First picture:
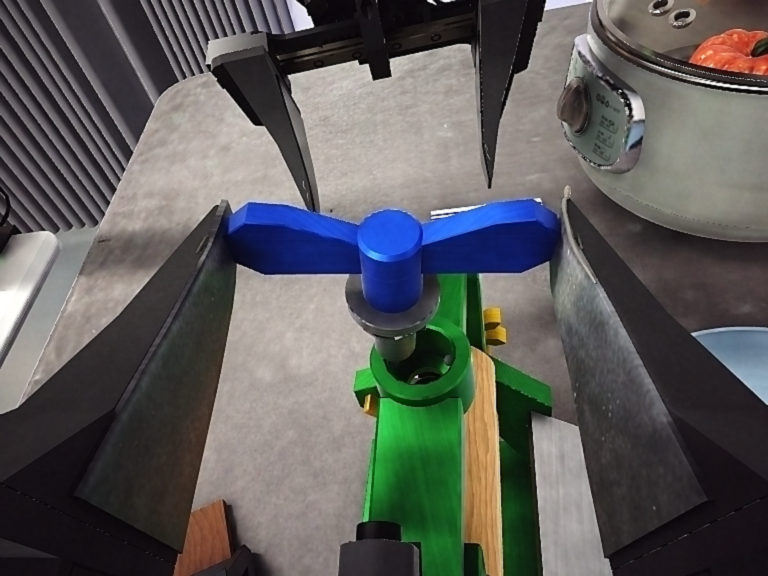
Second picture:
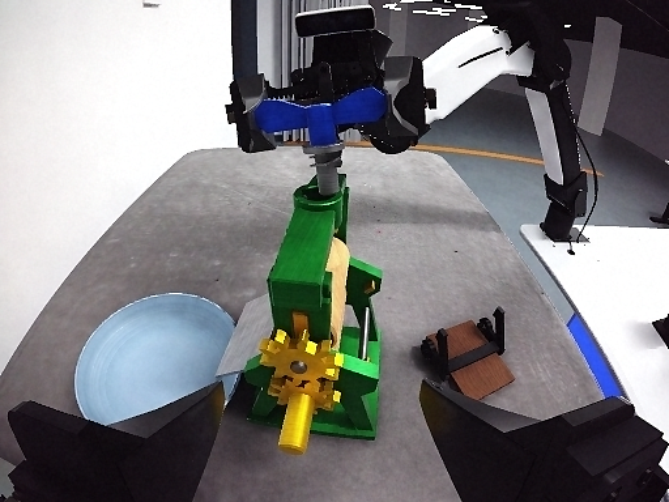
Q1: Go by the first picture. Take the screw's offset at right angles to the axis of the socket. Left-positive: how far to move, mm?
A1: -6.3 mm
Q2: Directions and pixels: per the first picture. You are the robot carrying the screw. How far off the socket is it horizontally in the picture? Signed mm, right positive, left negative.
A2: -6.3 mm
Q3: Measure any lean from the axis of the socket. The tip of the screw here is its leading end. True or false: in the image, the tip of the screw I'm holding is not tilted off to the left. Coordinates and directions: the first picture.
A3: False
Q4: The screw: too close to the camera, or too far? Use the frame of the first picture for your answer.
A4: Too far
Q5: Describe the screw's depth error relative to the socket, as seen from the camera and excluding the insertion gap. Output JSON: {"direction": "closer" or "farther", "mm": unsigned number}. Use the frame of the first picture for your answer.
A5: {"direction": "farther", "mm": 4.0}
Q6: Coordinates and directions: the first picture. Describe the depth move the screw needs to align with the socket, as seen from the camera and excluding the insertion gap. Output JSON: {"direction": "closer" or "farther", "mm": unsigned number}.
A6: {"direction": "closer", "mm": 4.0}
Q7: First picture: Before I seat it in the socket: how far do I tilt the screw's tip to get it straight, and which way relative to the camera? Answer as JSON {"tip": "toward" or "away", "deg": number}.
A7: {"tip": "toward", "deg": 9}
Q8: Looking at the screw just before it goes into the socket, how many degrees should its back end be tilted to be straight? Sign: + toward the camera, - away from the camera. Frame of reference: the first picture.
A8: -9°
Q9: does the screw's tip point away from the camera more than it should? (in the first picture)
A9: yes
